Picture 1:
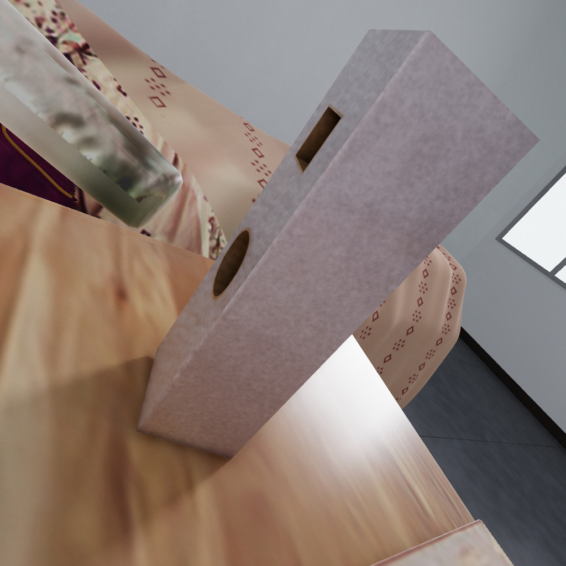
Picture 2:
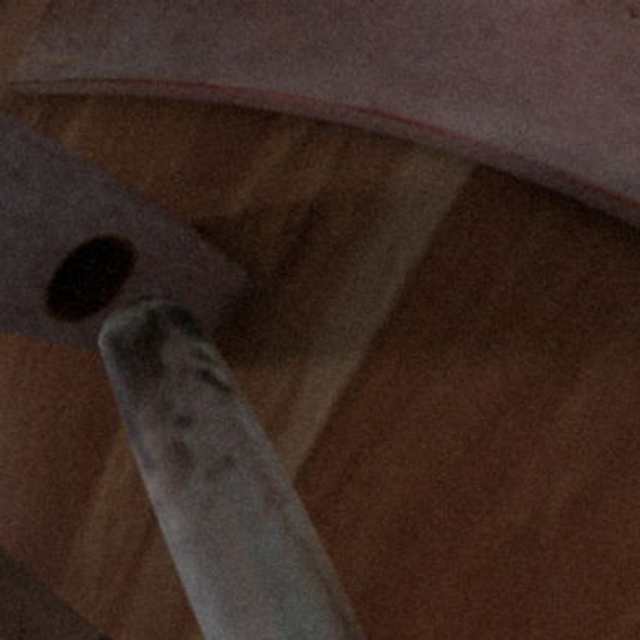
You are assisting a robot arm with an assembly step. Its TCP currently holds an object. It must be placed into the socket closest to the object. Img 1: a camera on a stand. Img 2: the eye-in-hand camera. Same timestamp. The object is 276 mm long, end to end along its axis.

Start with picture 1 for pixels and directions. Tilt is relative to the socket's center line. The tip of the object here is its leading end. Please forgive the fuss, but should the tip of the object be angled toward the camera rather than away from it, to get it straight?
No

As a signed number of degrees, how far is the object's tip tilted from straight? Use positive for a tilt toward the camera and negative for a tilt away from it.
+7°

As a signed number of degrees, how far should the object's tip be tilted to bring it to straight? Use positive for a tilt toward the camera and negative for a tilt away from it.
-7°

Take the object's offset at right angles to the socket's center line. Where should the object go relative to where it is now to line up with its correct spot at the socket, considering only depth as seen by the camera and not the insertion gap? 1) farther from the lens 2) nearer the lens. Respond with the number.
1

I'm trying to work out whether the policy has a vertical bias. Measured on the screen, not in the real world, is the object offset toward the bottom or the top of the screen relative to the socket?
Top

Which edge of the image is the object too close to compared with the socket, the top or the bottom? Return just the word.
top

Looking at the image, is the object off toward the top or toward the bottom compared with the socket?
It's off toward the top of the image.

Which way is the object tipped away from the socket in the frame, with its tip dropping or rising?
dropping

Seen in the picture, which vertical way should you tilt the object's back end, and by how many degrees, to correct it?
Down, 15°
